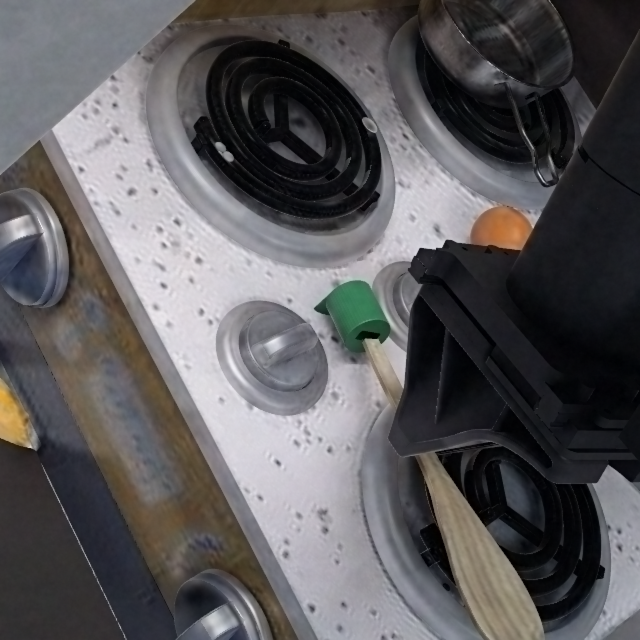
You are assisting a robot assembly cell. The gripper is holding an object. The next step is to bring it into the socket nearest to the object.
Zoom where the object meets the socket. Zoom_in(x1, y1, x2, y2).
zoom_in(310, 310, 410, 410)
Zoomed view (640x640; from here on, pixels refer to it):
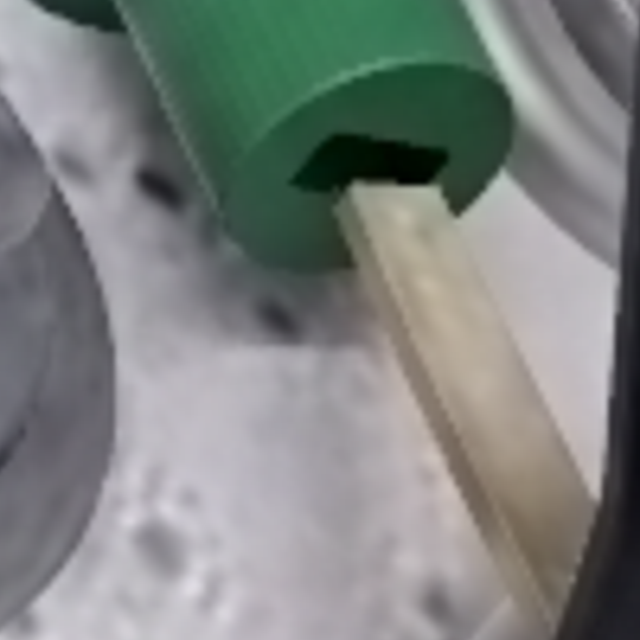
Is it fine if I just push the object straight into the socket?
No. Roll the object 8° clockwise, as seen from its rear end. Then push it straight in.
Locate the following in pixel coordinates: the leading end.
(387,198)
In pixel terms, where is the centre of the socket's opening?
(371,169)
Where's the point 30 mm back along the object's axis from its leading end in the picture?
(550,534)
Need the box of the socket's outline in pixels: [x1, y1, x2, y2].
[285, 130, 455, 207]
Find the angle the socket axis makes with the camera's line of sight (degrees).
55°
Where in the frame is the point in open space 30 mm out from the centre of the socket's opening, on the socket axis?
(536,502)
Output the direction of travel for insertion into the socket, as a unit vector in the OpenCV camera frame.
[-0.34, -0.73, 0.60]
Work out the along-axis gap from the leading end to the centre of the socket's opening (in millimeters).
2.9 mm
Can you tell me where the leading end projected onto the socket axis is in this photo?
(386,200)
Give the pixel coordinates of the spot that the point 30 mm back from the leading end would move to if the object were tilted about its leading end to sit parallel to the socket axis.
(553,533)
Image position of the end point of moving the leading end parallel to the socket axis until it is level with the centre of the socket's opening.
(372,166)
